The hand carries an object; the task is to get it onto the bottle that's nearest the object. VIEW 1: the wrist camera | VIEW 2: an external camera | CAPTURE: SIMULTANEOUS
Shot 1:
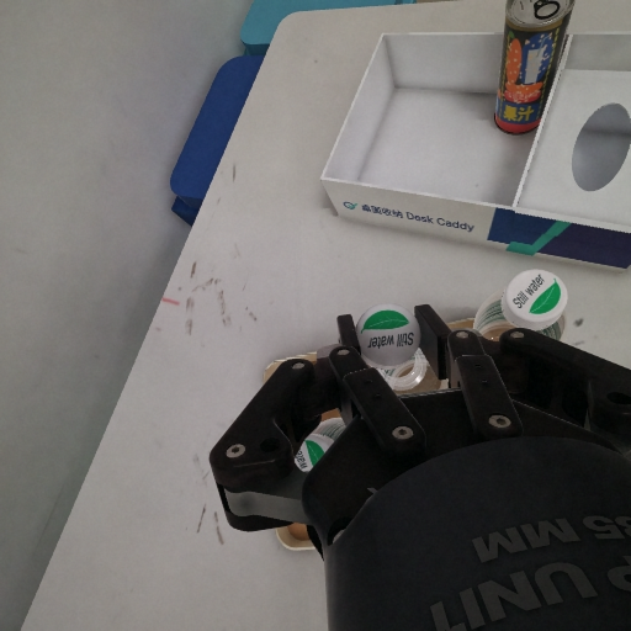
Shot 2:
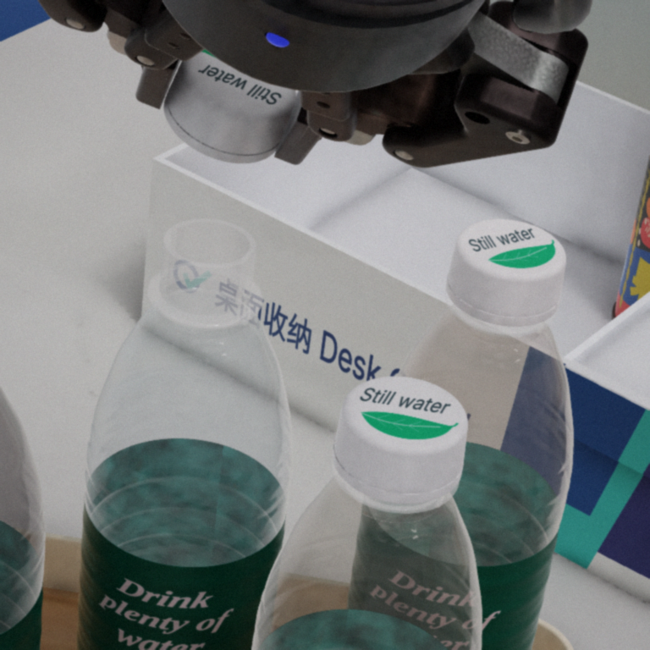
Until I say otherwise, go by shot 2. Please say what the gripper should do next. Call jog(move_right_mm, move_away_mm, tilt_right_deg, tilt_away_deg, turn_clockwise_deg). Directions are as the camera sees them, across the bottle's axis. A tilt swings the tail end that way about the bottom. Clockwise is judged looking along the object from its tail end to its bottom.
jog(-0.3, -4.4, -13, 9, 0)
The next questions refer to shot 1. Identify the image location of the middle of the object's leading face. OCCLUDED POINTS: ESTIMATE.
x=384, y=338
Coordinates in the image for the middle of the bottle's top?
x=396, y=359
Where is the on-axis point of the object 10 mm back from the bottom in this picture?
x=387, y=335
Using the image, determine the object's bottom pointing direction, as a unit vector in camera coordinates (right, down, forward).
[0.06, 0.21, 0.98]
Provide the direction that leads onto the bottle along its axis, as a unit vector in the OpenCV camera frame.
[0.32, 0.29, 0.90]
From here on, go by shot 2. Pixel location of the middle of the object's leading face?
x=222, y=122
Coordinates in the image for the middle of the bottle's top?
x=209, y=242
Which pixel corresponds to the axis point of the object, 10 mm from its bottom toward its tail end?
x=233, y=93
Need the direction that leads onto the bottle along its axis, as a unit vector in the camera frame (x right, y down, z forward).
[-0.11, 0.82, 0.56]
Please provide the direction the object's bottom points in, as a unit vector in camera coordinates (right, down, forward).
[-0.34, 0.68, 0.65]
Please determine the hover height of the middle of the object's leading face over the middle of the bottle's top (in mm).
35.0
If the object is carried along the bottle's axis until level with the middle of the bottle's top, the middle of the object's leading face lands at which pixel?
x=211, y=233
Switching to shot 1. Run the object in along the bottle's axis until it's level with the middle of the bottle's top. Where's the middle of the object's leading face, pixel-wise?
x=394, y=352
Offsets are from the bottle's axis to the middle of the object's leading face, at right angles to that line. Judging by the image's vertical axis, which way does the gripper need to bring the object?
Down
